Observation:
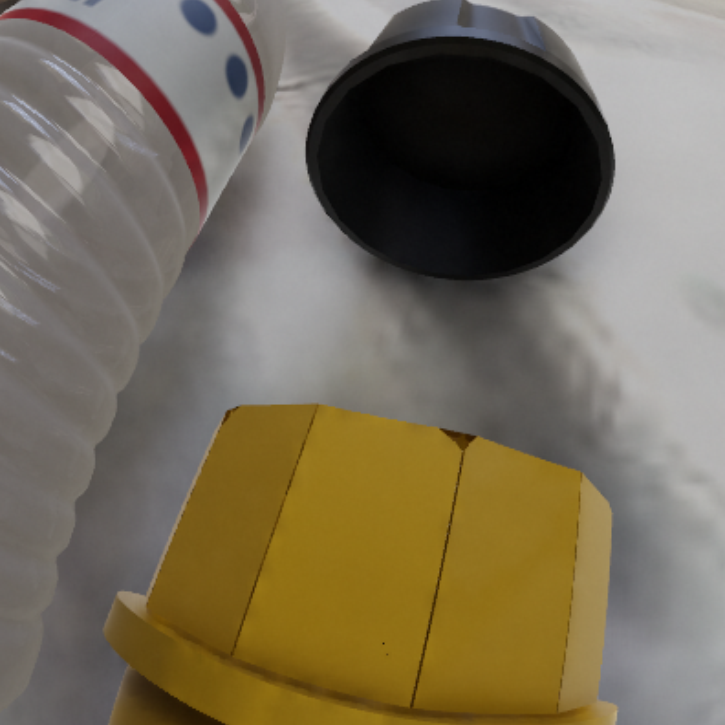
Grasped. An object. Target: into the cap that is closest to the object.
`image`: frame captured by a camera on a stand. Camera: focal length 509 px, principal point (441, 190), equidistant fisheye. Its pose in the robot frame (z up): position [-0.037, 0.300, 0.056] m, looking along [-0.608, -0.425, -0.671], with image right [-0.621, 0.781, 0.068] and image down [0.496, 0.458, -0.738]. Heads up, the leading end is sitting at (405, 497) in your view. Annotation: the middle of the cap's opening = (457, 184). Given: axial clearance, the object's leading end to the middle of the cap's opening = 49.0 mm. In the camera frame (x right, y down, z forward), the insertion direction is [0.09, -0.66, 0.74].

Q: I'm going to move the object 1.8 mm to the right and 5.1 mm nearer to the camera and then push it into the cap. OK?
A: Not yet. Swing the object's rear end 5.1° to the right and 2.2° further from the camera, pivoting on its leading end. Then make that move, and slide it straight in.

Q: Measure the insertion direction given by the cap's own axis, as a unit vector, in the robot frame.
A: [-0.84, -0.55, 0.00]

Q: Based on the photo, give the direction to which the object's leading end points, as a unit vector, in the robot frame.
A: [-0.88, -0.47, -0.04]

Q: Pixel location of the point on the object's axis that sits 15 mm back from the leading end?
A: (375, 619)

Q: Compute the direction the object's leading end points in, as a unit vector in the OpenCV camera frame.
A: [0.18, -0.62, 0.76]

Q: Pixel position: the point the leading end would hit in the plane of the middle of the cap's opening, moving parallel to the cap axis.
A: (444, 205)

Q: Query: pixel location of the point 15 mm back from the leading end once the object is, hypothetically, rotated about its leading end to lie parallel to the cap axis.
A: (388, 621)

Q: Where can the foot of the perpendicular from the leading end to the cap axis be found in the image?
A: (422, 489)
